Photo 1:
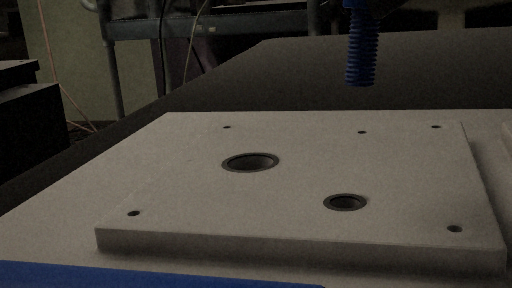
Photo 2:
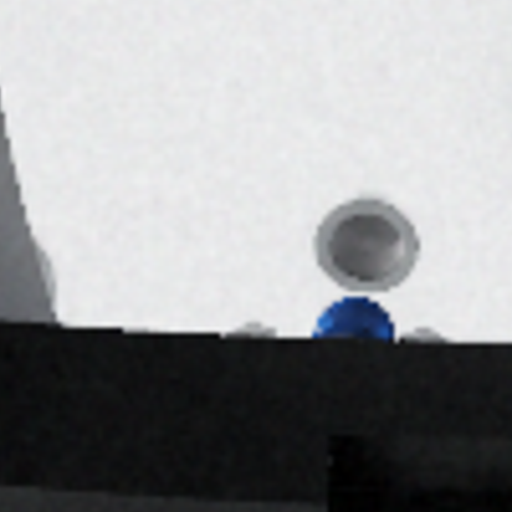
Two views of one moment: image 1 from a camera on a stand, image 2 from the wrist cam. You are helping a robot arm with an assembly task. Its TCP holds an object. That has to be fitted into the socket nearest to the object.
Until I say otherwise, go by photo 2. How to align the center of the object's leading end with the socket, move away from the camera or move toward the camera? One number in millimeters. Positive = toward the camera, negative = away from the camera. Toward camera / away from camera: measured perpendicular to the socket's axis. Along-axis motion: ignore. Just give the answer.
-5.1

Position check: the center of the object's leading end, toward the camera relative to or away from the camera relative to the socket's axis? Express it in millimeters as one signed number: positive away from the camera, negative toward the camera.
-5.1

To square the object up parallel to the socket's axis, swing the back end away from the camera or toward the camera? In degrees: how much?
away, 8.1°

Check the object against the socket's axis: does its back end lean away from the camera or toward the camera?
toward
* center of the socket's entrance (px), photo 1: (344,202)
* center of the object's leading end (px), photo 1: (358,85)
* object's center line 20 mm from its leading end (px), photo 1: (366,9)
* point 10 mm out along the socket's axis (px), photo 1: (343,169)
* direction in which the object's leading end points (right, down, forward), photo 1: [-0.05, 0.97, 0.25]
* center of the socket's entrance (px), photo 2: (366,247)
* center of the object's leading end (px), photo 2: (355,332)
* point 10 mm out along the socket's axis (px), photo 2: (360,280)
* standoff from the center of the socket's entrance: 34.0 mm
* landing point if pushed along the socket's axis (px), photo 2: (375,209)
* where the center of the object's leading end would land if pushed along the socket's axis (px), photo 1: (361,199)

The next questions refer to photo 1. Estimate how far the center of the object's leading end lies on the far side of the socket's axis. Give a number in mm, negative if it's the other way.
+2.0
